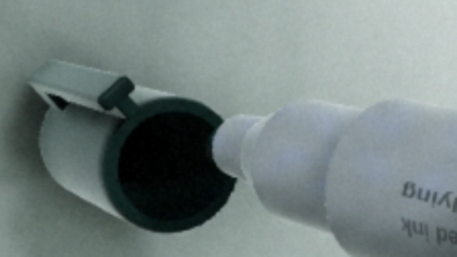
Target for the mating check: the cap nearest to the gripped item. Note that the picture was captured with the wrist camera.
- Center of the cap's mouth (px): (174,166)
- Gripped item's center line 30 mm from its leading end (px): (390,182)
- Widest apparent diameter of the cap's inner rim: 113 px
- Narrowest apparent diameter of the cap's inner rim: 107 px
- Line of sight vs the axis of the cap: 19°
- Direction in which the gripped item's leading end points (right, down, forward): [-0.76, -0.14, 0.63]
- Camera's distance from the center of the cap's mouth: 17.2 cm
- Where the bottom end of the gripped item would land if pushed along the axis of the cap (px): (180,129)

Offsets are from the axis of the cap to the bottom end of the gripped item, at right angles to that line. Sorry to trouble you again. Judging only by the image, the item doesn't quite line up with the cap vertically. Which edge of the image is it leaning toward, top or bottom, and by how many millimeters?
Top, 4.6 mm

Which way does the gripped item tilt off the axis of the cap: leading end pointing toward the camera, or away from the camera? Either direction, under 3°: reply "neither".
Toward

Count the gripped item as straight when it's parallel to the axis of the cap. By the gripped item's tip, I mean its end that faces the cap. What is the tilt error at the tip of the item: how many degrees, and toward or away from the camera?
16° toward the camera
